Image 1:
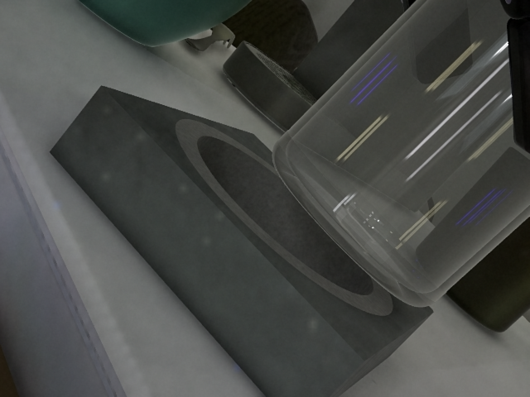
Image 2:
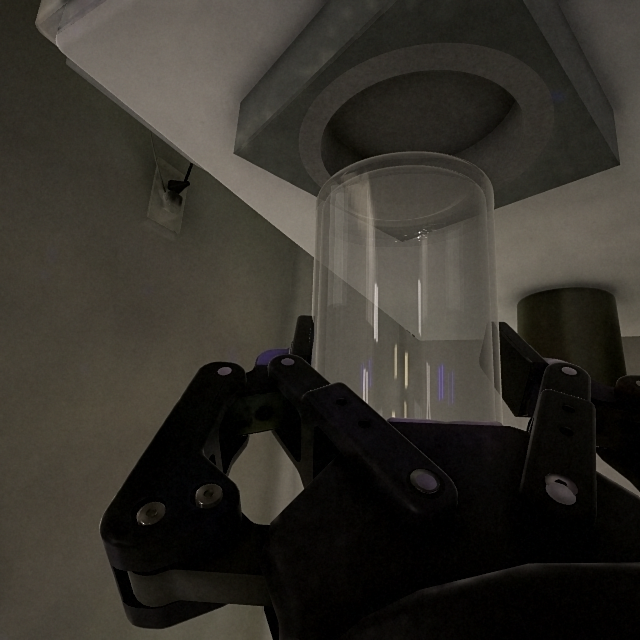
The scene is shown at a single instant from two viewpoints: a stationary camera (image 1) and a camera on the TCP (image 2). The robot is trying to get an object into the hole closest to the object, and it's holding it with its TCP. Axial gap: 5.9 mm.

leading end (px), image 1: (342, 232)
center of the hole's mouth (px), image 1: (287, 212)
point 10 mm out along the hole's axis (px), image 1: (307, 190)
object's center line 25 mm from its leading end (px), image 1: (396, 180)
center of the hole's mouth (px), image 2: (416, 154)
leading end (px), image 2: (400, 193)
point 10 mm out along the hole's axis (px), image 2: (415, 176)
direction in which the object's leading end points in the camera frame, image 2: [0.03, -0.99, 0.14]
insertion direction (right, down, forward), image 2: [0.07, -0.97, 0.23]
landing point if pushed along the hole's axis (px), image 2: (400, 182)
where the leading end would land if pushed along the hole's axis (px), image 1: (330, 245)
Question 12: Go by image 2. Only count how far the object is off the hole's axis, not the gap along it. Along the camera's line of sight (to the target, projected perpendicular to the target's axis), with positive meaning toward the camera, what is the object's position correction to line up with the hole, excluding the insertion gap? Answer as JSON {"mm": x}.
{"mm": 18}
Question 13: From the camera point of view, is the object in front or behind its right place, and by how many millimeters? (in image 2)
Behind, 18 mm
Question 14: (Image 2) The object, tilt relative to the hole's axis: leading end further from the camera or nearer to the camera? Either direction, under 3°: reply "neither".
nearer
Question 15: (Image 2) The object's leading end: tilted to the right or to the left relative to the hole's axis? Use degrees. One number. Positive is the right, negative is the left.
-1
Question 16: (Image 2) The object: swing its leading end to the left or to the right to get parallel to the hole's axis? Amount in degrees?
1° right
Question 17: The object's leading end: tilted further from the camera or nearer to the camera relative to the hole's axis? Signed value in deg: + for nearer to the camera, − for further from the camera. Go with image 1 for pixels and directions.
4
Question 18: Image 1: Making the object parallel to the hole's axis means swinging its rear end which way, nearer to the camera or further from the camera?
nearer
